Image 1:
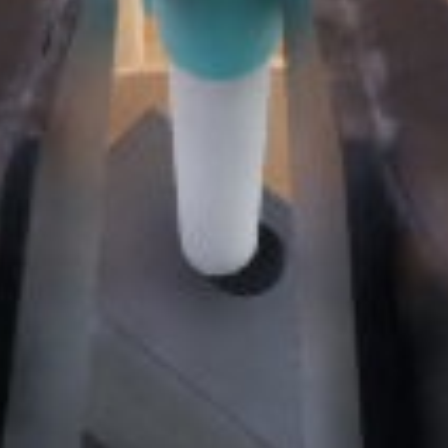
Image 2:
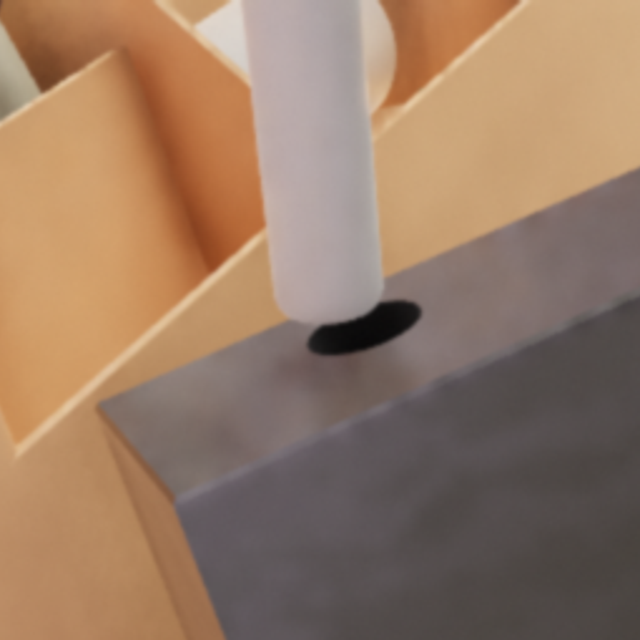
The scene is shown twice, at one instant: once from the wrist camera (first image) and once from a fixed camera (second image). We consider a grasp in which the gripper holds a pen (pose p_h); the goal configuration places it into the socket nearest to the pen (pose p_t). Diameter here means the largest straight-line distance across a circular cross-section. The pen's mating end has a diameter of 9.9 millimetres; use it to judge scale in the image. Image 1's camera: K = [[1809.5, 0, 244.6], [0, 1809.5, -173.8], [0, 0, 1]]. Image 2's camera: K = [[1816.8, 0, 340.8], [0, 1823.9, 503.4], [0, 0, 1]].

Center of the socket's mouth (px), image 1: (244, 257)
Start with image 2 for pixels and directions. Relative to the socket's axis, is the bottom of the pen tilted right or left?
Left
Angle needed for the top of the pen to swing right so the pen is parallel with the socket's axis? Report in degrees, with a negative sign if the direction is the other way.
-11
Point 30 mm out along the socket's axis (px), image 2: (264, 16)
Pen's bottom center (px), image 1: (218, 239)
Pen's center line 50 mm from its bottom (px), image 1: (218, 123)
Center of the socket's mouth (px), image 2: (364, 327)
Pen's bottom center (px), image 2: (329, 303)
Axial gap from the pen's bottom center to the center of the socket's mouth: 4.2 mm
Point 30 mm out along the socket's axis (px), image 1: (247, 138)
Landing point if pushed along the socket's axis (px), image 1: (218, 254)
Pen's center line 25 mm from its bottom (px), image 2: (304, 38)
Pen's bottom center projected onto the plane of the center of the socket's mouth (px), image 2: (343, 344)
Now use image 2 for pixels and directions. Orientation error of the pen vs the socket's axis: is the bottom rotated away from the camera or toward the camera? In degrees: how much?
Away, 9°
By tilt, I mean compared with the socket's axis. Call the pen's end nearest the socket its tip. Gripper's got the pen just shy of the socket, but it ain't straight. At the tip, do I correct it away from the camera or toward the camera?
Toward
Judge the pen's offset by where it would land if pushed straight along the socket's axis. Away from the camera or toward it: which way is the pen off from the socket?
toward
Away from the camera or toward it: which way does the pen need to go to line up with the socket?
away
